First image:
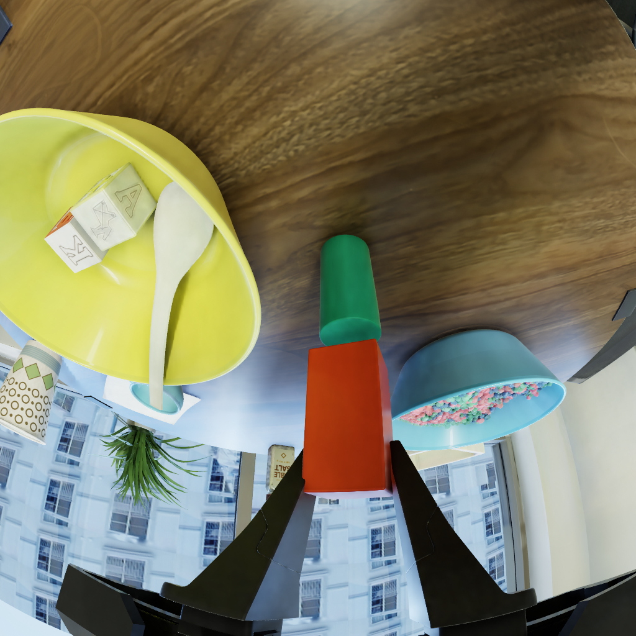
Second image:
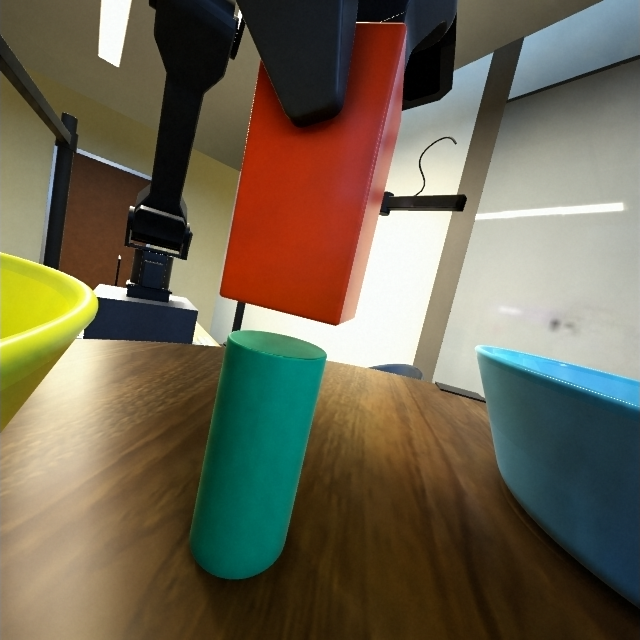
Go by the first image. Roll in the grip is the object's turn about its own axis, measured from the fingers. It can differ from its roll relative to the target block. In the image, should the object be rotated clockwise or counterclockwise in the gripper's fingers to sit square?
clockwise

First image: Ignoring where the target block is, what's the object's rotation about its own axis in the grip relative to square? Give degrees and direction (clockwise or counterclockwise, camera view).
10° counterclockwise

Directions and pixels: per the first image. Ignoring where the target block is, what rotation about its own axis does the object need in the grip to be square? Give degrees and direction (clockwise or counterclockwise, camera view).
10° clockwise

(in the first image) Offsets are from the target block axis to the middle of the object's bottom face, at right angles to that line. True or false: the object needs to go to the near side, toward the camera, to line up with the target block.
True

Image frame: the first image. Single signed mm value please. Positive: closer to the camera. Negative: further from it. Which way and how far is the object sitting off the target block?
-3.2
